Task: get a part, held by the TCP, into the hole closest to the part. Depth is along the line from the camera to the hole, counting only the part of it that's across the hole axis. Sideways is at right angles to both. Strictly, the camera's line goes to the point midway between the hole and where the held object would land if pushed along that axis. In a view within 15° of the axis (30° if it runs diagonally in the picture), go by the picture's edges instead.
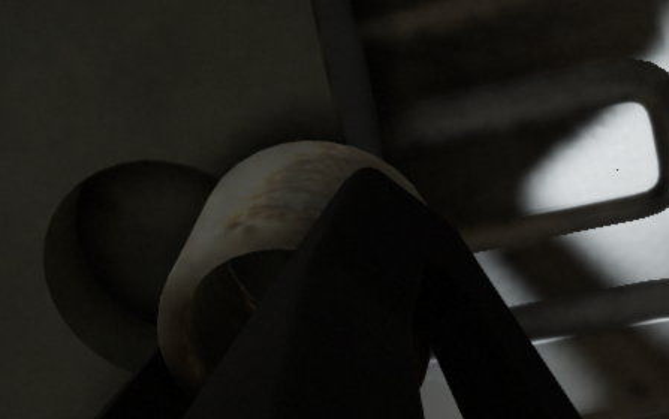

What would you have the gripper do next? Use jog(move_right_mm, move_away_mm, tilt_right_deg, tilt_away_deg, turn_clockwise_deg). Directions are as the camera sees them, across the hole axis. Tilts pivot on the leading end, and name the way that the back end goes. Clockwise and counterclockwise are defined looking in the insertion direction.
jog(-16.1, 13.7, -1, -6, 0)

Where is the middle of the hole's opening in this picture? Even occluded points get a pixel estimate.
[164, 275]

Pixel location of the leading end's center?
[321, 245]

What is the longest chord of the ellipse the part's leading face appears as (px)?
240 px

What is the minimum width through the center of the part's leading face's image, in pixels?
201 px

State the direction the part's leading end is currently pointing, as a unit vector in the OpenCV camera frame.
[0.11, -0.47, 0.88]

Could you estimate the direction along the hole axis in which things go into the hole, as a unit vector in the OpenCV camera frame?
[0.09, -0.38, 0.92]

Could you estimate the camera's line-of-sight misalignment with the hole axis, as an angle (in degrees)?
31.7°

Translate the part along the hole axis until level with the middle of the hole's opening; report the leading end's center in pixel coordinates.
[322, 240]
